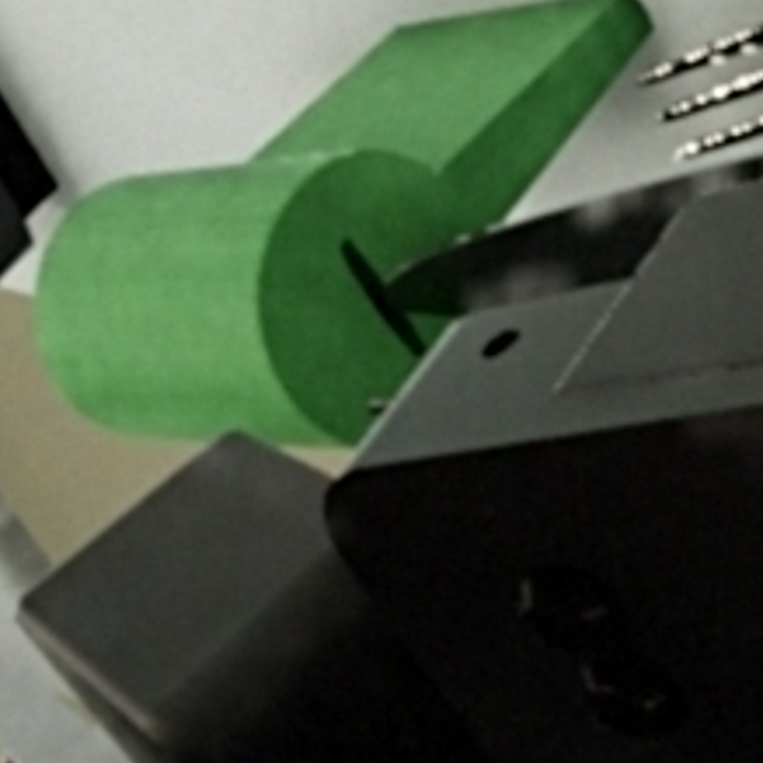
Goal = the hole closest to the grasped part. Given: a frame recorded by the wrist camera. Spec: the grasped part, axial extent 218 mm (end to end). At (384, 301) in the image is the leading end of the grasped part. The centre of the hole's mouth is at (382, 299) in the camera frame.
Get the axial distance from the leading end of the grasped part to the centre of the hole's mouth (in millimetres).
3

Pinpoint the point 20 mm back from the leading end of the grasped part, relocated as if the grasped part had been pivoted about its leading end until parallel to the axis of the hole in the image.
(492, 298)

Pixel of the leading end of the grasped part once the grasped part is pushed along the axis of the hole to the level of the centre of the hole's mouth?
(369, 301)

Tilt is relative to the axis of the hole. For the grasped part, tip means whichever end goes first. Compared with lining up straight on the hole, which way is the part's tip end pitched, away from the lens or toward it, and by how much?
Toward the lens, 6°

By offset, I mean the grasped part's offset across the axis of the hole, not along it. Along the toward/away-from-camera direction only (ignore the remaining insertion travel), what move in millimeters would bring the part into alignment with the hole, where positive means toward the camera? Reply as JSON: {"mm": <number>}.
{"mm": -2}

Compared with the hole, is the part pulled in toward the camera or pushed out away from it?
Pulled in
